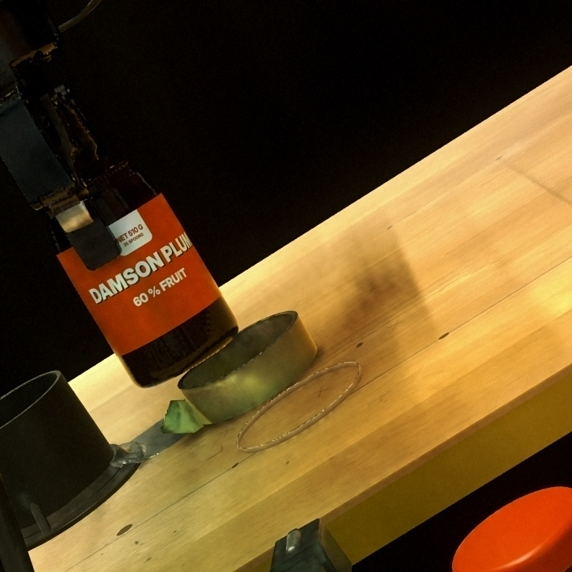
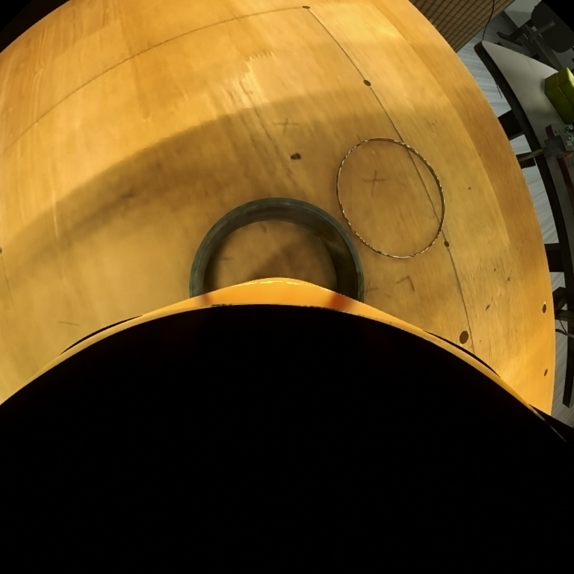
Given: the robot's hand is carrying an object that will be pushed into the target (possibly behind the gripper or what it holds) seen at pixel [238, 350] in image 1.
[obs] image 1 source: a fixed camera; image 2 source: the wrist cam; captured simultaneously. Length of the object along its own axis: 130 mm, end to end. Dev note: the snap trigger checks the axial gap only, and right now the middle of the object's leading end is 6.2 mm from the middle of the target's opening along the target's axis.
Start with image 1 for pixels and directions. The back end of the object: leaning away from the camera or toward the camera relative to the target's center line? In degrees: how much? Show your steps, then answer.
If it were straight, the object would be seen about 78° from end-on
It's seen about 83° from end-on
Its back end leans 83 - 78 = 5° away from the camera, so its leading end points toward the camera
Answer: 5° away

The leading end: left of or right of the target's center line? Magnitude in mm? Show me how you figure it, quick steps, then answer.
Leading end at [191, 361], target at [238, 350]
Gap along the axis ≈ 6.2 mm
Pushed straight in, it lands at [197, 370]
Its miss has a component of 45.3 px left
Scale that way ≈ 1.71 px/mm
Offset = 45.3 / 1.71 = 26.5 mm
Answer: 26.5 mm left

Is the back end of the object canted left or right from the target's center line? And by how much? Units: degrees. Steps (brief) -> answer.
Leading end at [191, 361]
50 mm back along its center line: [147, 289]
If it were straight, that would be at [144, 292]
The difference has a component of 4.0 px right
At about 1.71 px/mm, that's 4.0 / 1.71 = 2.3 mm
Its back end leans asin(2.3 / 50) = 3° that way, so its leading end points left
Answer: 3° right

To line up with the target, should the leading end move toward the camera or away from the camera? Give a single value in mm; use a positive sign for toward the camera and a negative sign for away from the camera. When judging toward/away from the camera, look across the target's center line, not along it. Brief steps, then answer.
Leading end at [191, 361], target at [238, 350]
Gap along the axis ≈ 6.2 mm
Pushed straight in, it lands at [197, 370]
Its miss has a component of 6.4 px away from the camera
Scale that way ≈ 0.37 px/mm
Offset = 6.4 / 0.37 = 17.3 mm
Answer: +17.3
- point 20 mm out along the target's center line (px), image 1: [219, 322]
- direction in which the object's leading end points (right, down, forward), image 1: [0.50, 0.86, 0.11]
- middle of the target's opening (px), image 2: [279, 286]
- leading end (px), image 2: [278, 359]
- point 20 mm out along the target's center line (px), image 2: [284, 288]
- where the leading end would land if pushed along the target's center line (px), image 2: [277, 355]

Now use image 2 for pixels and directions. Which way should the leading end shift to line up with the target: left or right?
right

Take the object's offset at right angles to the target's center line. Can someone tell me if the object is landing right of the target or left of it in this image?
It's landing left of it.
